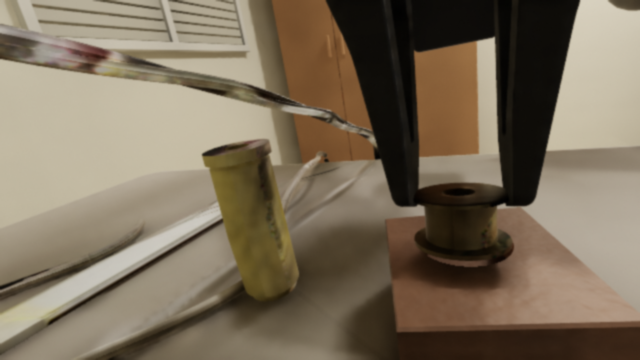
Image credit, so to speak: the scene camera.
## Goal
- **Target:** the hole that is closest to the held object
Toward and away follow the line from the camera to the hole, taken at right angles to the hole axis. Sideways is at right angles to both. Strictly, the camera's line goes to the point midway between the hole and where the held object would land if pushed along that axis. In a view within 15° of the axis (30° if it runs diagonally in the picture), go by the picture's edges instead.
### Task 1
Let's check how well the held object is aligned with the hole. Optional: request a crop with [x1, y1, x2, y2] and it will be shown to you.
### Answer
[310, 120, 550, 360]
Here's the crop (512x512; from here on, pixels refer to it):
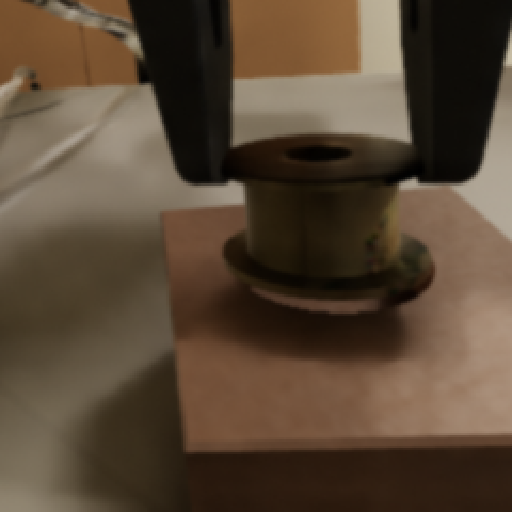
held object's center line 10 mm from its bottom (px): [317, 169]
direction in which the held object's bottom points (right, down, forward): [0.12, 0.98, 0.18]
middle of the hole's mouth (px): [326, 259]
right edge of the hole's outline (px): [434, 263]
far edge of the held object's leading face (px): [320, 226]
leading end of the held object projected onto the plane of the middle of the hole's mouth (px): [323, 301]
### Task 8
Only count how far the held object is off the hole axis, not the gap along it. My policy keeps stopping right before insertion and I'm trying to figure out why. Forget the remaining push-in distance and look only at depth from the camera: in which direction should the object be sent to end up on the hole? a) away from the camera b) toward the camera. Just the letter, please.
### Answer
a
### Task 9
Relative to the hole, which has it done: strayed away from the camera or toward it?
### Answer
toward
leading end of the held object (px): [321, 258]
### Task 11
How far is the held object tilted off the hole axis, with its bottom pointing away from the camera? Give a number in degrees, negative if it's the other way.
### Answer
-7
